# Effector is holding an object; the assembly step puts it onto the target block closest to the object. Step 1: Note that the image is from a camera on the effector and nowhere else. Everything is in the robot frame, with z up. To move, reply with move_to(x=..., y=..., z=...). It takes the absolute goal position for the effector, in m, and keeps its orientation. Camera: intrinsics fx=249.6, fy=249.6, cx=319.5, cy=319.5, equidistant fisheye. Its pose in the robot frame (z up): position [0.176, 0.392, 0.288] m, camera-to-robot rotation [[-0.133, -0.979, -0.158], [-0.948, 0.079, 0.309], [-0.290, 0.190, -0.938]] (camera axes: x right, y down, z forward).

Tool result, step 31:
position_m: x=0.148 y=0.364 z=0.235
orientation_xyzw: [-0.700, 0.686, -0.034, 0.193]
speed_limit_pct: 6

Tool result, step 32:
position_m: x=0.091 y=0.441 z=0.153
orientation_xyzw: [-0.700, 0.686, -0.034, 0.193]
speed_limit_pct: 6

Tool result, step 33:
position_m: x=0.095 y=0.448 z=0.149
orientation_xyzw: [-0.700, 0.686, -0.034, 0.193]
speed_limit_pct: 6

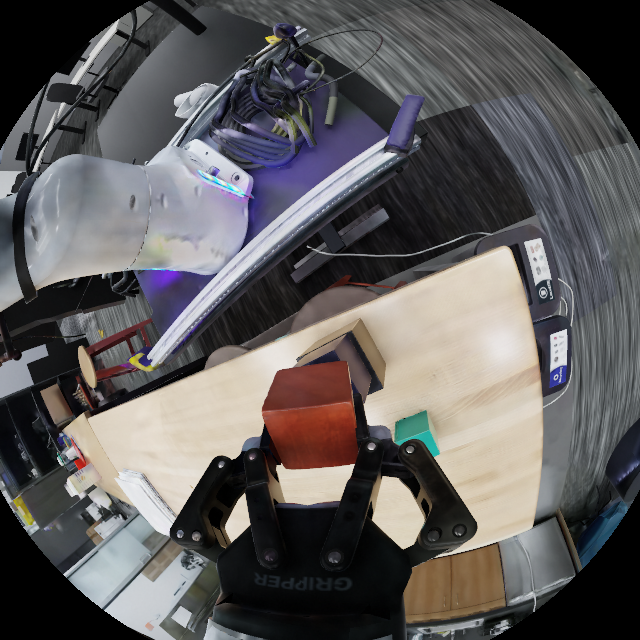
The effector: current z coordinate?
0.149 m

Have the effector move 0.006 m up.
move_to(x=0.095, y=0.448, z=0.155)

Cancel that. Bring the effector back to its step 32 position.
move_to(x=0.091, y=0.441, z=0.153)

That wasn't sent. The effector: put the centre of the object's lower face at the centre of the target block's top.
move_to(x=0.092, y=0.449, z=0.134)
